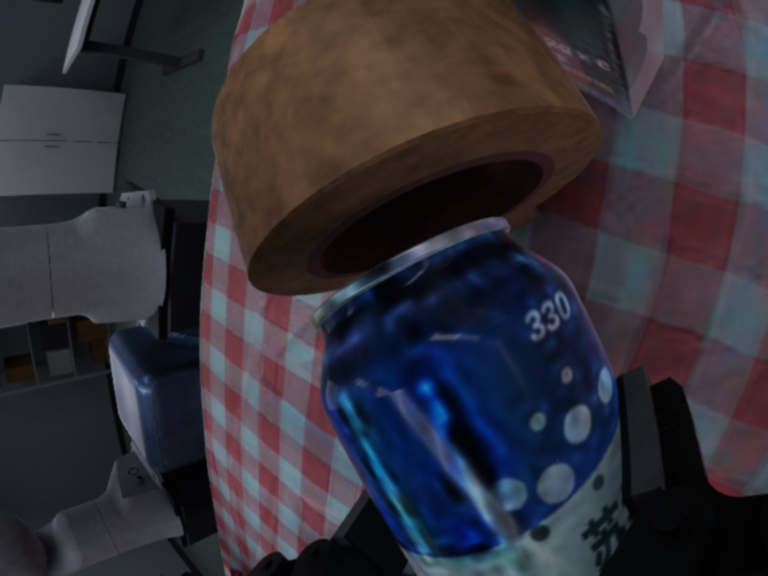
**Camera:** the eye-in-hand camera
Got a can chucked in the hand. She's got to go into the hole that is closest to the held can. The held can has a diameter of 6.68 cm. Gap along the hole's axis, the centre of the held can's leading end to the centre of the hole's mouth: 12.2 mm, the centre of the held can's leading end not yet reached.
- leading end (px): (410, 273)
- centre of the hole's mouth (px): (435, 224)
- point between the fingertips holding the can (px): (516, 445)
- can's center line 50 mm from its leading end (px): (499, 449)
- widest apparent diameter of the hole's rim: 241 px
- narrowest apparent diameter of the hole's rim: 64 px
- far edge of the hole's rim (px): (439, 247)
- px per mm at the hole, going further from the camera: 0.9
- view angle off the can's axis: 81°
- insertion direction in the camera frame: [-0.37, -0.92, 0.15]
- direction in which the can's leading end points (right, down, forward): [-0.45, -0.88, 0.15]
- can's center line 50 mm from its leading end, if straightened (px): (482, 456)
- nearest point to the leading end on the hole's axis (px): (452, 263)
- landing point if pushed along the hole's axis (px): (391, 229)

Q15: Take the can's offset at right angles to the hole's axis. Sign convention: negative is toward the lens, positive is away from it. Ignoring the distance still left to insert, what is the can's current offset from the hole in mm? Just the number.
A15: -12.9

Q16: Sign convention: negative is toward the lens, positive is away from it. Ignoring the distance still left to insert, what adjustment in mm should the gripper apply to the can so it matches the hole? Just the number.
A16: 12.9

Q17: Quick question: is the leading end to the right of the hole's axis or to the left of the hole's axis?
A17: left

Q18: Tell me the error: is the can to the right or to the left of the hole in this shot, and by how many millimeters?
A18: To the left, 11.2 millimeters

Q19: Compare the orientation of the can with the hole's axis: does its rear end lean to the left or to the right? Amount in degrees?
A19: right, 5°

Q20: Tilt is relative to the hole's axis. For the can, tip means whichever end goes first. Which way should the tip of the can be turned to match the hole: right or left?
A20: Right
